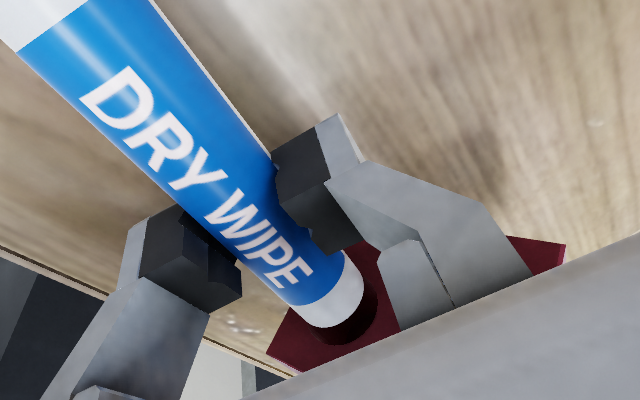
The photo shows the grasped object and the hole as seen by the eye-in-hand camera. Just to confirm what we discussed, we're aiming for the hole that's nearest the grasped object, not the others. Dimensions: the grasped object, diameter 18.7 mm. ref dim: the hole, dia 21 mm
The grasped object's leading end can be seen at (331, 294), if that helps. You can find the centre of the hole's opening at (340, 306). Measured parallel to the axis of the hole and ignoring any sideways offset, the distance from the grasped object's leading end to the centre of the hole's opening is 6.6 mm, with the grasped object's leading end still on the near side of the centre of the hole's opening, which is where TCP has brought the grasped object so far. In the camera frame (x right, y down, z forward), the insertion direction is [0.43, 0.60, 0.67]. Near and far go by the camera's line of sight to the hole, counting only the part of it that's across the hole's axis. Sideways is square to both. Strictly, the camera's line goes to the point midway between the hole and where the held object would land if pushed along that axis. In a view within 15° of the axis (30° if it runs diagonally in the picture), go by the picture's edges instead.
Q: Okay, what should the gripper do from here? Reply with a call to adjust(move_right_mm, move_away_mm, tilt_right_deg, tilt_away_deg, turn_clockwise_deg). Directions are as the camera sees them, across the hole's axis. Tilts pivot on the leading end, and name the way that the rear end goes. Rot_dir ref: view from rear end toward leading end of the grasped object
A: adjust(-0.5, -0.1, 0, -4, 0)
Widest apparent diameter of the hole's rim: 79 px
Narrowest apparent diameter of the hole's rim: 66 px
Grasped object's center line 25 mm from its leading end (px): (280, 238)
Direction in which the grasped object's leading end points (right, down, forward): [0.46, 0.64, 0.61]
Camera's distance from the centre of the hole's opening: 10.8 cm
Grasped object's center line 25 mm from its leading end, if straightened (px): (283, 243)
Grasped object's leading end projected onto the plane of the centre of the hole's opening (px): (341, 305)
